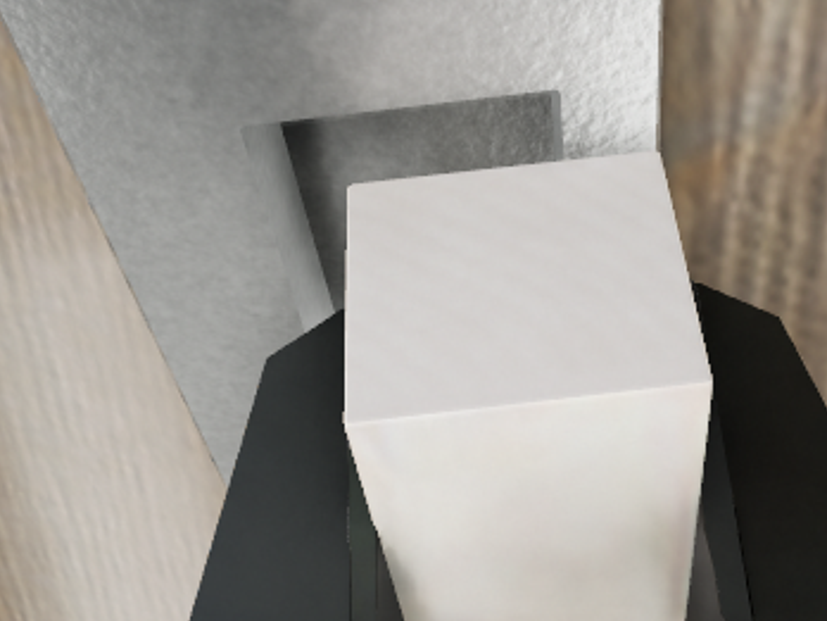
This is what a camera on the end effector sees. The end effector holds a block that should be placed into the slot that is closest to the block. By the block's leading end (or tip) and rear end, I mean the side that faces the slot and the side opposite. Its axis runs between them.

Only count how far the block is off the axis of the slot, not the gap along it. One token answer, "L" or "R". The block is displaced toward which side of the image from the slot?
R
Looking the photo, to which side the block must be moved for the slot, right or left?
Left
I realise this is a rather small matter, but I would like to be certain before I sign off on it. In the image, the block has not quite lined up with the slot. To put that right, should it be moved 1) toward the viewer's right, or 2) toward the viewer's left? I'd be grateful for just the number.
2
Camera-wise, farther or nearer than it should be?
Farther
